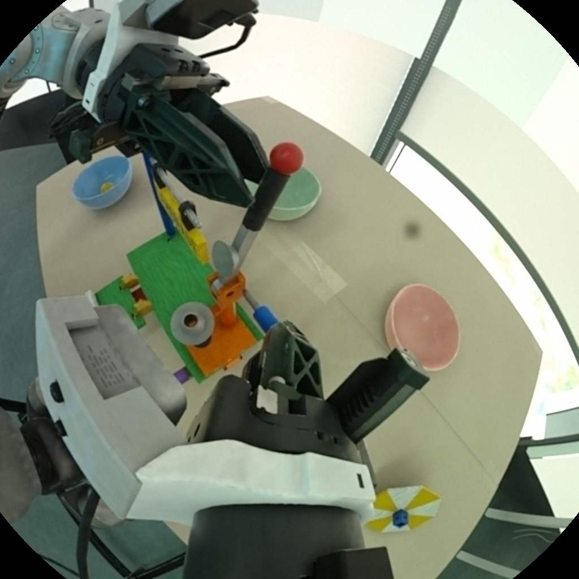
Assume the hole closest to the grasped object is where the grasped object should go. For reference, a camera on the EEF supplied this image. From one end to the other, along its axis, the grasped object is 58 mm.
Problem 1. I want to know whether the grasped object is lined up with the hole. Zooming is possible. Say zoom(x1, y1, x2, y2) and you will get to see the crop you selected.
zoom(220, 250, 320, 350)
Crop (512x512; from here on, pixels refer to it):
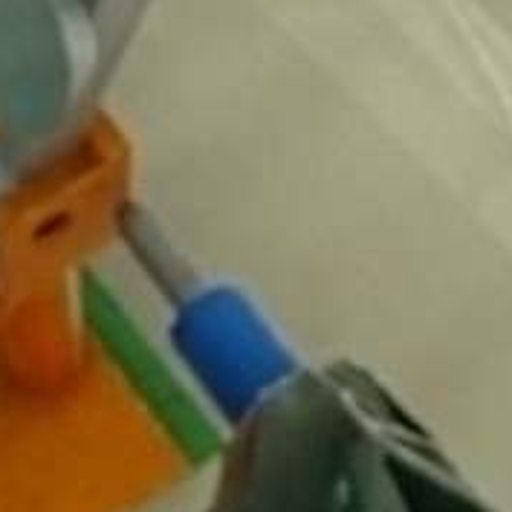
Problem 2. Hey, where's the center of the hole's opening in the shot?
[51, 228]
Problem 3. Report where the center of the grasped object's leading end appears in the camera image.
[124, 208]
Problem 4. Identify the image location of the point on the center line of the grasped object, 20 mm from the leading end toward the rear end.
[191, 298]
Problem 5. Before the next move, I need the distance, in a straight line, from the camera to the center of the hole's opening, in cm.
18.4 cm
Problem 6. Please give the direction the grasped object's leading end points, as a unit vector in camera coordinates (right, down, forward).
[-0.56, -0.60, 0.56]
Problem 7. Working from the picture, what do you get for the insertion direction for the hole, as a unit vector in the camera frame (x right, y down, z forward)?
[-0.63, -0.74, 0.24]
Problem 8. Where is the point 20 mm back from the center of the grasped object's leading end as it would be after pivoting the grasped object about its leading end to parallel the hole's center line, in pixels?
[206, 314]
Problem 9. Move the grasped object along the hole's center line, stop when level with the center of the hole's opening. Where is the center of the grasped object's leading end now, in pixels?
[113, 194]
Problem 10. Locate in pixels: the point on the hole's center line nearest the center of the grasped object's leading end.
[62, 242]
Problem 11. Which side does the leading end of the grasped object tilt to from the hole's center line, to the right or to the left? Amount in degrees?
1° right
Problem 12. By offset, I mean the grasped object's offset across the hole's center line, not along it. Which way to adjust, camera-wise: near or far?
Near.
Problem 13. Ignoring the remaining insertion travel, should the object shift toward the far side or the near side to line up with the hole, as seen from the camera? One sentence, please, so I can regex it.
It should shift toward the near side.
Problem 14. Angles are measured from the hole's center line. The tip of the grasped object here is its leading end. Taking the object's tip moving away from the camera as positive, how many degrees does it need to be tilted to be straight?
-21°
